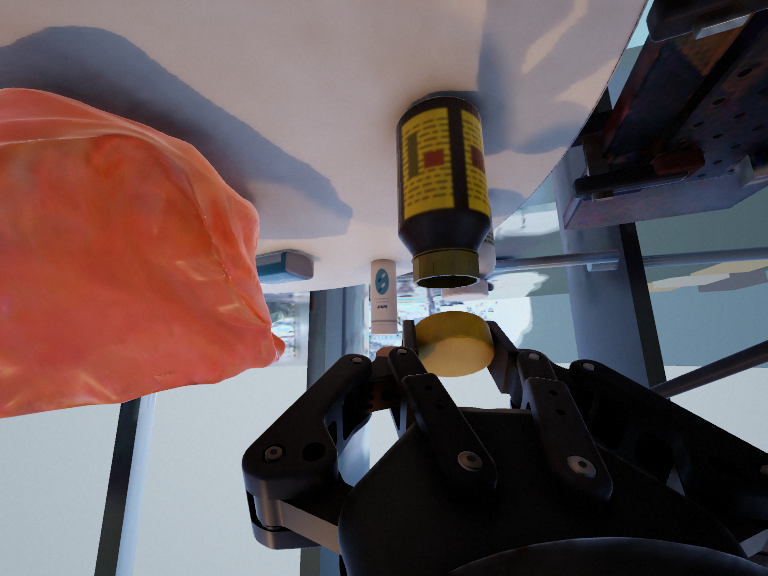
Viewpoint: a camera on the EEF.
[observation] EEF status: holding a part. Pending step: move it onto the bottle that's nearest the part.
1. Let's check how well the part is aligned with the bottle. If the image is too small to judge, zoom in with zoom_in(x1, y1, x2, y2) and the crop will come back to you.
zoom_in(390, 250, 530, 390)
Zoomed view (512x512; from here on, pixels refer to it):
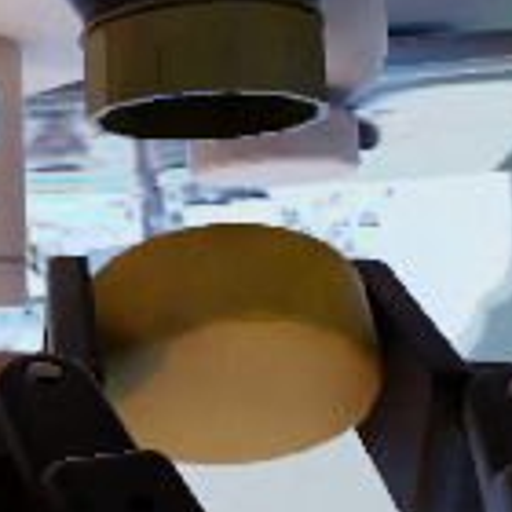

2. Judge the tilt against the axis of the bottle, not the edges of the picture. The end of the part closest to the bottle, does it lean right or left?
It leans left.

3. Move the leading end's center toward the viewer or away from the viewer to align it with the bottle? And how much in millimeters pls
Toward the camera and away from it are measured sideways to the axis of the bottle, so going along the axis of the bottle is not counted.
Hard to tell from this view: somewhere between 11.0 mm toward and 1.0 mm away. I'd look again from closer, or from another side.

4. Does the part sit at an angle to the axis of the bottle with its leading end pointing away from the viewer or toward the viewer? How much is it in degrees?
Away, 31.4°
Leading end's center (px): [216, 303]
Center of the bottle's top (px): [205, 120]
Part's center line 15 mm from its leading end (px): [229, 393]
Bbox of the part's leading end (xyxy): [77, 216, 362, 376]
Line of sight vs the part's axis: 56.3°
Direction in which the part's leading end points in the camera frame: [0.04, -0.73, 0.68]
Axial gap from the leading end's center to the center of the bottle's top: 27.3 mm
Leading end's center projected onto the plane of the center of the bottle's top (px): [206, 125]
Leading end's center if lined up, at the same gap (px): [216, 302]
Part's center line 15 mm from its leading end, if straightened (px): [223, 406]
